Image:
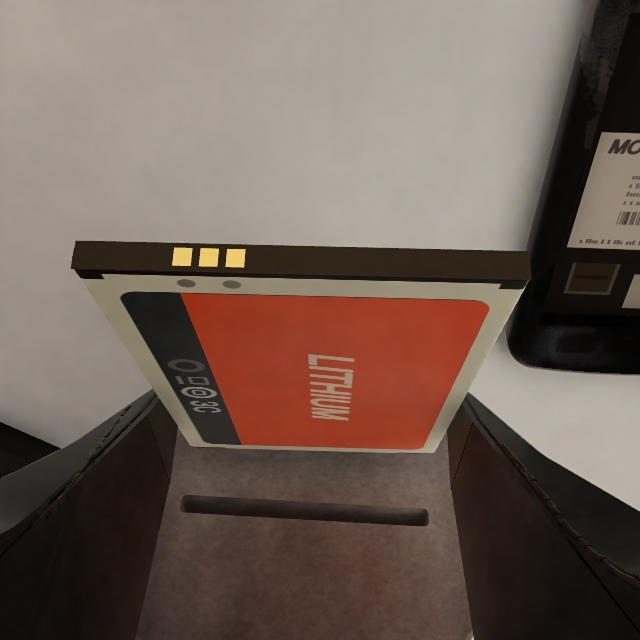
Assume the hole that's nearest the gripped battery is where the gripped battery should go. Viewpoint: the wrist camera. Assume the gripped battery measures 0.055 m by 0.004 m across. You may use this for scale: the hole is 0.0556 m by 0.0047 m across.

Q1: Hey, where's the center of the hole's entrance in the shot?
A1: (304, 510)

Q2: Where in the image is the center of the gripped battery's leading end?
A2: (312, 441)

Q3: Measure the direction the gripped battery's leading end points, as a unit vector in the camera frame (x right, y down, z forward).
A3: [0.01, 0.40, 0.92]

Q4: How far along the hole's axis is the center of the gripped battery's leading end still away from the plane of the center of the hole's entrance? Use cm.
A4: 1.13 cm

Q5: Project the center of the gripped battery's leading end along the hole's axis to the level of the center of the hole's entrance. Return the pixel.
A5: (311, 472)

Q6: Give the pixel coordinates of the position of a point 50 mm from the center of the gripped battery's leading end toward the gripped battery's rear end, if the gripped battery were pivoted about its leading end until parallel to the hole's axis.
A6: (318, 266)

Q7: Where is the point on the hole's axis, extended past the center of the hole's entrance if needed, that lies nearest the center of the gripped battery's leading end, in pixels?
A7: (305, 480)

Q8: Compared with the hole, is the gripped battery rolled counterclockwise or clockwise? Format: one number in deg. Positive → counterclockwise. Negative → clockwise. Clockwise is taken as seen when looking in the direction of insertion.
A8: 1

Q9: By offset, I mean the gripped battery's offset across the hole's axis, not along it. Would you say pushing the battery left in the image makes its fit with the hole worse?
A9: No

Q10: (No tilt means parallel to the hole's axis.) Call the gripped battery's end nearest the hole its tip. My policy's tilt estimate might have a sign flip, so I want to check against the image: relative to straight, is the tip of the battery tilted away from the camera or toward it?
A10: The tip is tilted away from the camera.

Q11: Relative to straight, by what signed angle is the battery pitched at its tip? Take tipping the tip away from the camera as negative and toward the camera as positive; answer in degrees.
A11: -24°

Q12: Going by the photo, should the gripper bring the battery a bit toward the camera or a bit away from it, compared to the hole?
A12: A bit toward the camera, 10.5 mm.

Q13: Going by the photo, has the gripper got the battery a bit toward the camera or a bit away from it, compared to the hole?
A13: A bit away from the camera, 10.5 mm.

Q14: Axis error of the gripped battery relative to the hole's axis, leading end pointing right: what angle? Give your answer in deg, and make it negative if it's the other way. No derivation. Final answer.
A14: 2
